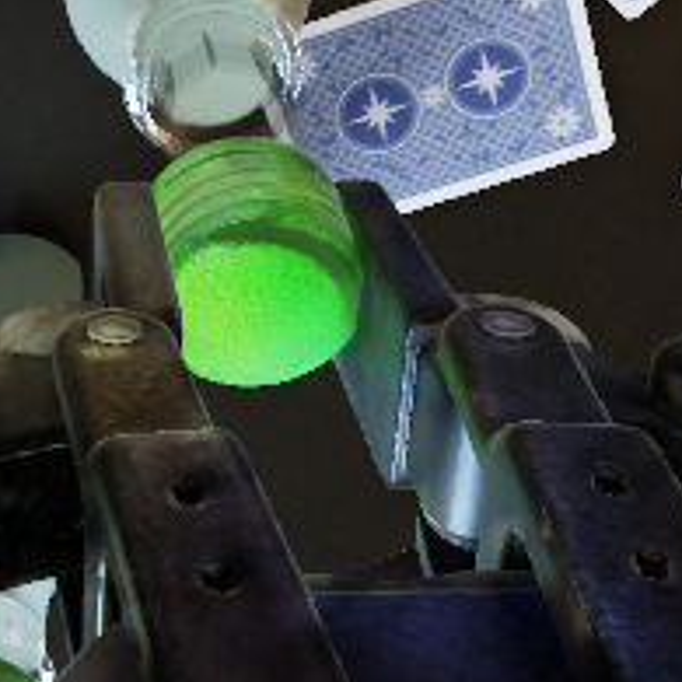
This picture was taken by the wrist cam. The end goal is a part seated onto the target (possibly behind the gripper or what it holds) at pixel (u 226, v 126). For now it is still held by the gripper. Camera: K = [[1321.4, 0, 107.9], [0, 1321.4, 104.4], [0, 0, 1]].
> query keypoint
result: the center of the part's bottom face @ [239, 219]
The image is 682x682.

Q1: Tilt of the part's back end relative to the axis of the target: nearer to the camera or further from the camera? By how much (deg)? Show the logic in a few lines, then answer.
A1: If it were straight, the part would be seen about 27° from end-on
It's seen about 37° from end-on
Its back end leans 37 - 27 = 10° further from the camera, so its leading end points nearer to the camera
Answer: Further, 10°
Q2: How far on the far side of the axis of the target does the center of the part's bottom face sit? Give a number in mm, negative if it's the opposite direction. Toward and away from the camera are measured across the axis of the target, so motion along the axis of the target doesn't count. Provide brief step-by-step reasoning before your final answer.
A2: Leading end at [239, 219], target at [226, 126]
Gap along the axis ≈ 26.0 mm
Pushed straight on, it lands at [218, 139]
Its miss has a component of 10.3 px further from the camera
Scale that way ≈ 6.32 px/mm
Offset = 10.3 / 6.32 = 1.6 mm
Answer: 1.6
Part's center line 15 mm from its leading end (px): [257, 294]
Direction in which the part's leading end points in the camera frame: [-0.06, -0.51, 0.86]
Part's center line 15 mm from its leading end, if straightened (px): [253, 277]
